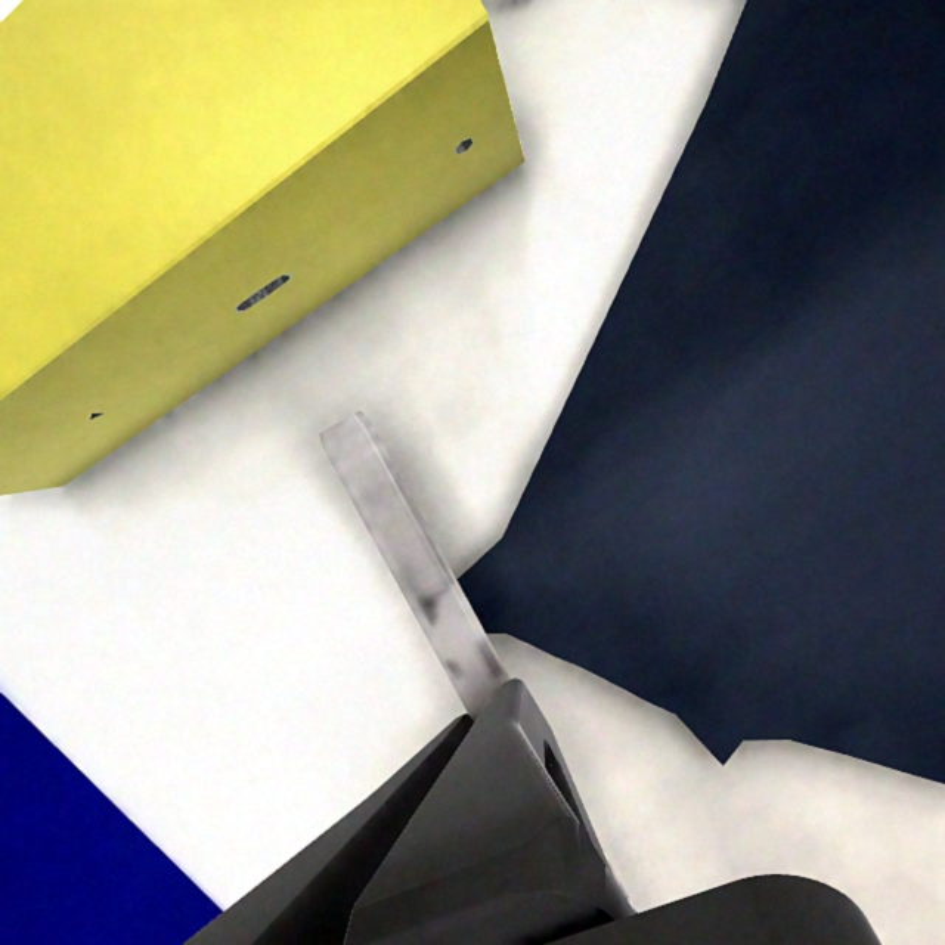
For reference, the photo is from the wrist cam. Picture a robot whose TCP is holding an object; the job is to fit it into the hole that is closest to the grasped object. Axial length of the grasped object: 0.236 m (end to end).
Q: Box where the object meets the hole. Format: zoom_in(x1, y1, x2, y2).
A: zoom_in(90, 40, 590, 540)
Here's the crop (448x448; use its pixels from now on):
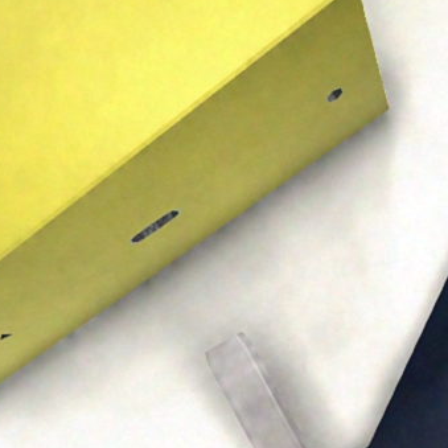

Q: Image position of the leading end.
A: [223, 342]

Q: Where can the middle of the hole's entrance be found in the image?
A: [154, 226]

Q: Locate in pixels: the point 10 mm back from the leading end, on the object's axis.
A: [244, 381]

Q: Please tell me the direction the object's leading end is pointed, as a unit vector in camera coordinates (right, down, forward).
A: [-0.47, -0.88, -0.04]

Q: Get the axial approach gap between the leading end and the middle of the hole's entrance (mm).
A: 32

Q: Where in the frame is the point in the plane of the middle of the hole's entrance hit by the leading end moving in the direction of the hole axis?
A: [153, 220]

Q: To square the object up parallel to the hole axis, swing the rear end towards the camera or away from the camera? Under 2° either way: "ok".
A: towards

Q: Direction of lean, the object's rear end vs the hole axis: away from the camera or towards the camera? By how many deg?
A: 3° away

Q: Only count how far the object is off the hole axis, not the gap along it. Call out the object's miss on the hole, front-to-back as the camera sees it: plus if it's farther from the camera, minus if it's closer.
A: -3 mm

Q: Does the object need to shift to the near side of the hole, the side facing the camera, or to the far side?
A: far
